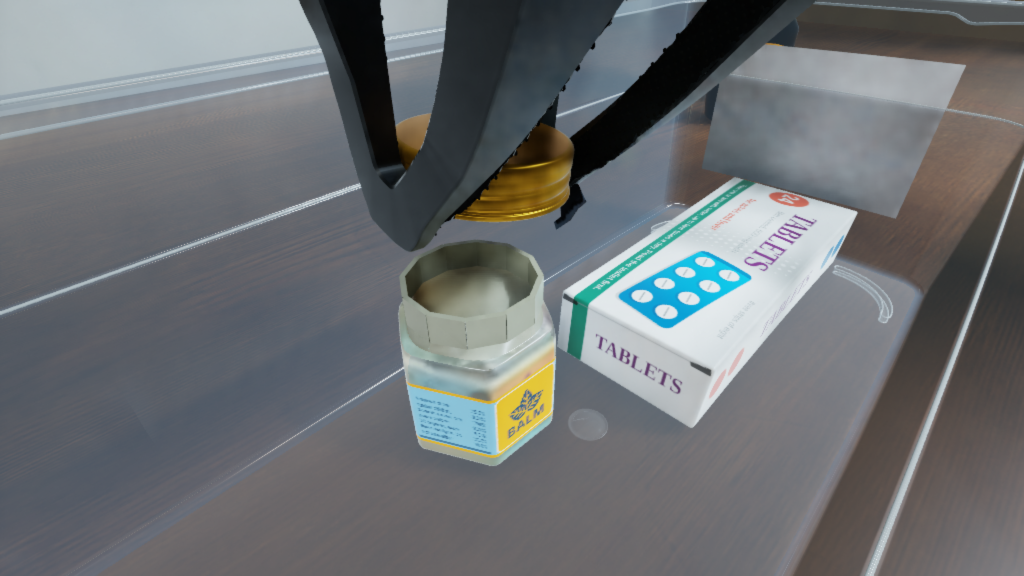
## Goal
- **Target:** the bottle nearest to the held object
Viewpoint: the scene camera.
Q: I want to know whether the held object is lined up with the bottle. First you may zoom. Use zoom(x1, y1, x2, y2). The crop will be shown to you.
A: zoom(310, 70, 620, 380)
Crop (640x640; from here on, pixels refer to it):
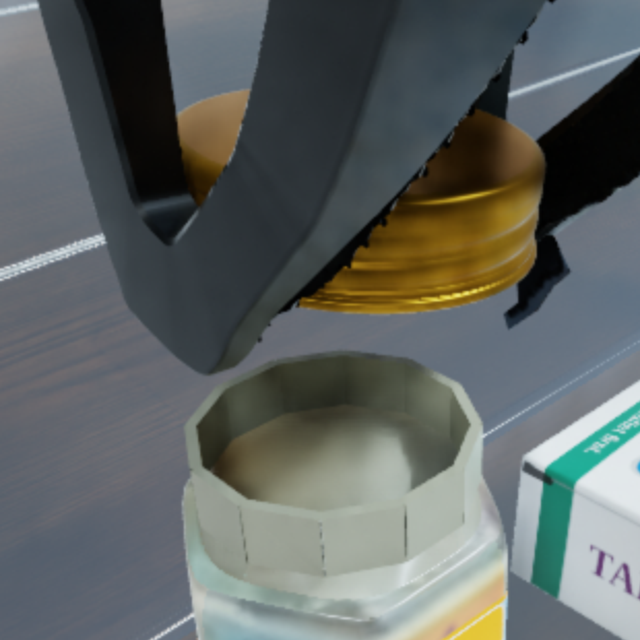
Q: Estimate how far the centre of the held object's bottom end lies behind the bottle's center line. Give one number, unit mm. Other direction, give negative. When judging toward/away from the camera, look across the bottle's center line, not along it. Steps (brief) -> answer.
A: Lower end at (352, 235), bottle at (333, 424)
Gap along the axis ≈ 21.3 mm
Pushed straight on, it lands at (361, 395)
Its miss has a component of 27.3 px away from the viewer
Scale that way ≈ 4.52 px/mm
Offset = 27.3 / 4.52 = 6.0 mm
Final answer: +6.0
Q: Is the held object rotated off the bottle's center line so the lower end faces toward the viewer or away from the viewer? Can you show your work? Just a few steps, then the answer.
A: If it were straight, the held object would be seen about 66° from end-on
It's seen about 68° from end-on
Its top leans 68 - 66 = 2° away from the viewer, so its lower end points toward the viewer
Final answer: Toward
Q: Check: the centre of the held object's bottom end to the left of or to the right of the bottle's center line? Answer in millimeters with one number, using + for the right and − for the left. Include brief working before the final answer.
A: Lower end at (352, 235), bottle at (333, 424)
Gap along the axis ≈ 21.3 mm
Pushed straight on, it lands at (361, 395)
Its miss has a component of 30.3 px to the right
Scale that way ≈ 8.27 px/mm
Offset = 30.3 / 8.27 = 3.7 mm
Final answer: +3.7
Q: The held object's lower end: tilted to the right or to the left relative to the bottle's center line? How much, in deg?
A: 6° left
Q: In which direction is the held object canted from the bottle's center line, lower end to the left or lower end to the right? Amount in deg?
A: 6° left
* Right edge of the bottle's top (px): (479, 415)
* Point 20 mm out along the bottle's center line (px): (321, 270)
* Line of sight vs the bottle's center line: 56°
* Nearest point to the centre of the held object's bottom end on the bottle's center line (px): (320, 259)
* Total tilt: 6°
